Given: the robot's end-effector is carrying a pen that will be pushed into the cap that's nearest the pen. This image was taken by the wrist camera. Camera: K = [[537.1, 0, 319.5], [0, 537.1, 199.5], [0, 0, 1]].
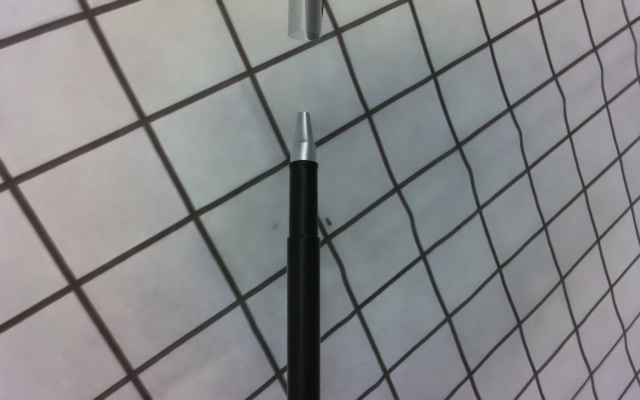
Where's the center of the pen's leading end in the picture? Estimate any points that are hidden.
(303, 112)
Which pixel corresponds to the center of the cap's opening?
(304, 35)
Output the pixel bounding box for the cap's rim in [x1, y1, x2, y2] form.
[289, 31, 320, 40]
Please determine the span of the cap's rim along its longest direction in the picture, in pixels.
31 px
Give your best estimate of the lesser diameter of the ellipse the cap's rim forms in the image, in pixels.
9 px
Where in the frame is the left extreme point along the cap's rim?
(288, 35)
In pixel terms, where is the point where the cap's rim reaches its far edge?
(304, 40)
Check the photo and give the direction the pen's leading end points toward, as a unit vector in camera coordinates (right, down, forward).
[-0.01, -0.98, 0.19]
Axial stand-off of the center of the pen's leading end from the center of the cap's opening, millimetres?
21.9 mm
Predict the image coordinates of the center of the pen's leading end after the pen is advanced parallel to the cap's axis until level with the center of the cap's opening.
(304, 37)
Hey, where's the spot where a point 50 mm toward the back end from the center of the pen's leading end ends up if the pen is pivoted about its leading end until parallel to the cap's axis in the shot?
(300, 283)
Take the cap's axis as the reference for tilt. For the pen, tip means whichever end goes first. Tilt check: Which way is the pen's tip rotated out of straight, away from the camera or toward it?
The tip is rotated 12° away from the camera.
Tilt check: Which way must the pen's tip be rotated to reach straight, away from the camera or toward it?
The tip must be rotated 12° toward the camera.
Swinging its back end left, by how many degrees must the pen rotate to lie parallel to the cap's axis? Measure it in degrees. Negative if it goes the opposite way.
1
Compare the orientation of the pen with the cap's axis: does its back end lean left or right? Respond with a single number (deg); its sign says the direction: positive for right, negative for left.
1
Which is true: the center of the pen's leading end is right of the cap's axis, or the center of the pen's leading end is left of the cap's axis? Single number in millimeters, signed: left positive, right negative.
0.0
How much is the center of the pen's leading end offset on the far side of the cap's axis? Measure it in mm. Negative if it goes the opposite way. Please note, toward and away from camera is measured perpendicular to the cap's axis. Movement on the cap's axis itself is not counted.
1.6
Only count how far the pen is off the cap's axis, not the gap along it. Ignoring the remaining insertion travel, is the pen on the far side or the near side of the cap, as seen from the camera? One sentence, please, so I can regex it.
It is on the far side.
